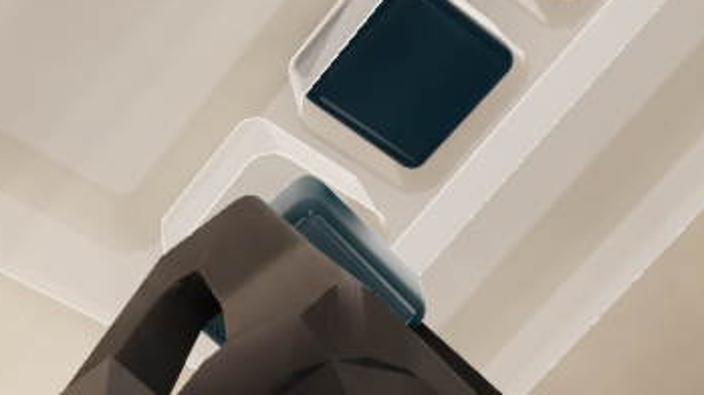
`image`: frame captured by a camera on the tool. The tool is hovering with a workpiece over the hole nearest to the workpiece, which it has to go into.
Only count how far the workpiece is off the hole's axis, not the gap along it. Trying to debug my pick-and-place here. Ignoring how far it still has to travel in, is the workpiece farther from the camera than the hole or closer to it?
Closer

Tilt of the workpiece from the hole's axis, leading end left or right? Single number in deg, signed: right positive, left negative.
8

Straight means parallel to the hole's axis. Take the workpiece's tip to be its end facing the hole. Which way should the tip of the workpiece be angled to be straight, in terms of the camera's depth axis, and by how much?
Toward the camera, 9°

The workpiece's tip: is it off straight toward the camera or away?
Away, by 9°.

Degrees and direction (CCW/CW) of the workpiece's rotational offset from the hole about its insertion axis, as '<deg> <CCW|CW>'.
9 CW

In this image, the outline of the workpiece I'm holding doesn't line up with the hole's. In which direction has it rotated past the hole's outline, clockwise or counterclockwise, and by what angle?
Clockwise, 9°.

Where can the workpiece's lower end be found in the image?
(303, 275)

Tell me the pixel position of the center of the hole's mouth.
(277, 253)

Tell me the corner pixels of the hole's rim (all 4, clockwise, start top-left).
(265, 144), (398, 226), (288, 352), (153, 280)

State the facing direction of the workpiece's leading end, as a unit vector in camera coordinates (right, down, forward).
[-0.07, -0.45, 0.89]

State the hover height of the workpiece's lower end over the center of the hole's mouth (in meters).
0.0162 m

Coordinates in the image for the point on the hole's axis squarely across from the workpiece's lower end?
(302, 325)
